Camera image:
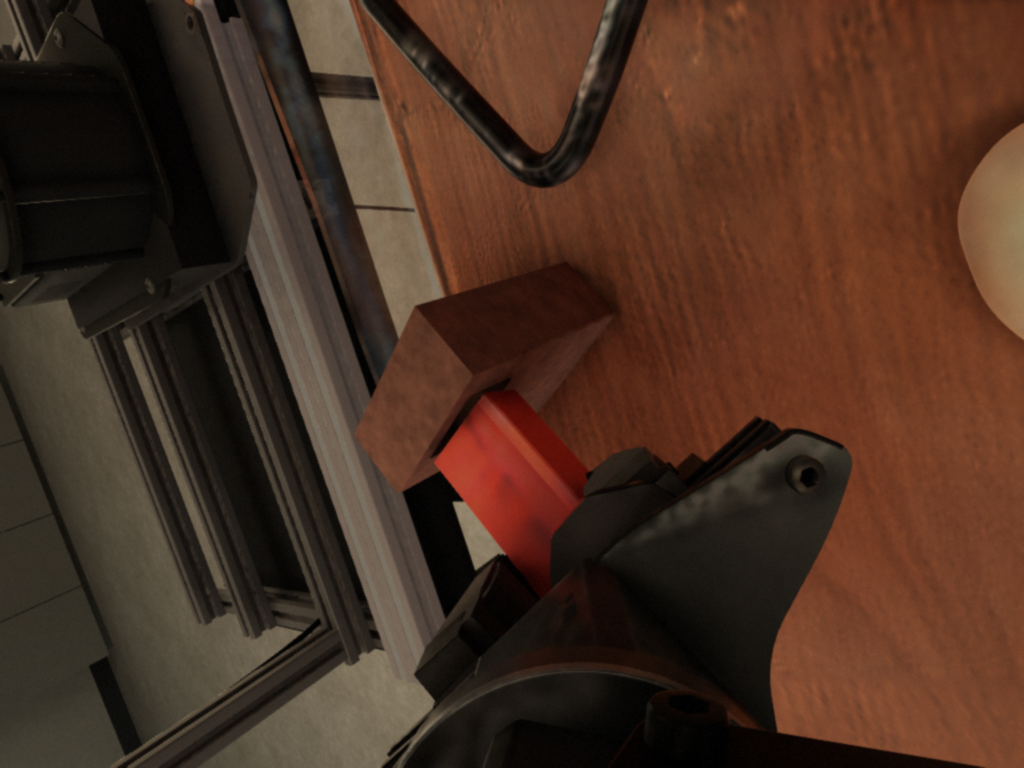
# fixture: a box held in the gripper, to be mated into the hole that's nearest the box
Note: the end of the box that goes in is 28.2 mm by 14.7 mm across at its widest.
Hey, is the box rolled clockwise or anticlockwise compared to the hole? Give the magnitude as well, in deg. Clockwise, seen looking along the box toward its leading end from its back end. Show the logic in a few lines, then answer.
Across its leading end, its midline runs from (447, 457) to (500, 389)
Matched to the hole, that would run from (457, 454) to (490, 391)
So it's rolled about 16° clockwise
Answer: 16° clockwise

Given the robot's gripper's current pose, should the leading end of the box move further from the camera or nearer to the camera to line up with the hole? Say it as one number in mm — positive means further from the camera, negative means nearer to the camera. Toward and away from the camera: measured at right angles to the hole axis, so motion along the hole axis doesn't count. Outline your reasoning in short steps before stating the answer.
Leading end at (473, 424), hole at (470, 418)
Gap along the axis ≈ 2.6 mm
Pushed straight in, it lands at (467, 417)
Its miss has a component of 2.5 px nearer to the camera
Scale that way ≈ 0.95 px/mm
Offset = 2.5 / 0.95 = 2.6 mm
Answer: 2.6

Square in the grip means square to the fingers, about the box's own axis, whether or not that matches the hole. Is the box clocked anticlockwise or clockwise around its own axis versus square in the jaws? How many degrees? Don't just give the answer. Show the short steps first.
Across its leading end, its midline runs from (447, 457) to (500, 389)
Square in the fingers, that would run from (438, 457) to (508, 390)
So it's rolled about 20° anticlockwise
Answer: 20° anticlockwise

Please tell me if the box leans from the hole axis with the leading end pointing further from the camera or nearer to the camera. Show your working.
If it were straight, the box would be seen about 75° from end-on
It's seen about 68° from end-on
Its back end leans 75 - 68 = 7° nearer to the camera, so its leading end points further from the camera
Answer: Further

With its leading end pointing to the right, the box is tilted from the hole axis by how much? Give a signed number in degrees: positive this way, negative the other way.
1
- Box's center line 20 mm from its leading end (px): (515, 478)
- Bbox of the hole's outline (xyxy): [429, 375, 513, 459]
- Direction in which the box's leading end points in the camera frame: [-0.60, -0.70, 0.39]
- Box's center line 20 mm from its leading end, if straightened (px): (518, 479)
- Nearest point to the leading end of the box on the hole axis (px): (475, 425)
